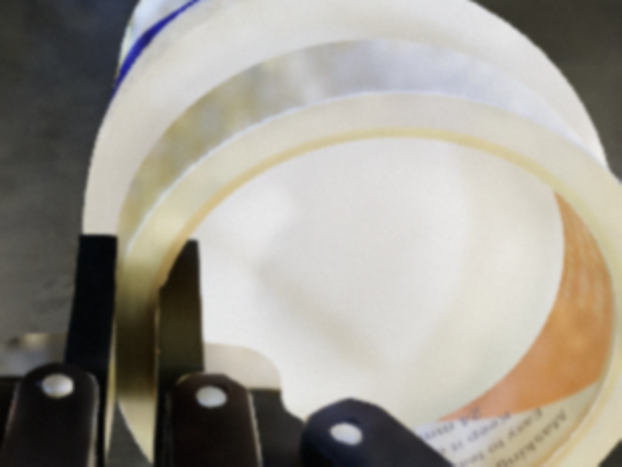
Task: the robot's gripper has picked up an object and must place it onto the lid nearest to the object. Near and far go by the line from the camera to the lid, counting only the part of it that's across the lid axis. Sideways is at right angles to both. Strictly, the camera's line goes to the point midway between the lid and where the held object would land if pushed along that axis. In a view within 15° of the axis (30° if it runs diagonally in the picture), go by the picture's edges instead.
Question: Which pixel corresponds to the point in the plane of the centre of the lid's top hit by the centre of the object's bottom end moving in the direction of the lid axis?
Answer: [347, 253]
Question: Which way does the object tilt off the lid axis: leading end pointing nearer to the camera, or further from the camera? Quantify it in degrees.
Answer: 11° nearer
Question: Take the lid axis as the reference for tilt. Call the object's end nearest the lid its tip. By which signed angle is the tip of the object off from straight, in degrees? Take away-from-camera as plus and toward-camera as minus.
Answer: -11°
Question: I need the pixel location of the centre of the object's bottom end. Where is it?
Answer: [355, 270]
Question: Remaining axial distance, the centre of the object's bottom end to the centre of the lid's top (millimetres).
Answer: 10 mm
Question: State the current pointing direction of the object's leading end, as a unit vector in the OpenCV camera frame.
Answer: [0.04, -0.36, 0.93]
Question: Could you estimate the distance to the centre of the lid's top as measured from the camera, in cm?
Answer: 22.6 cm
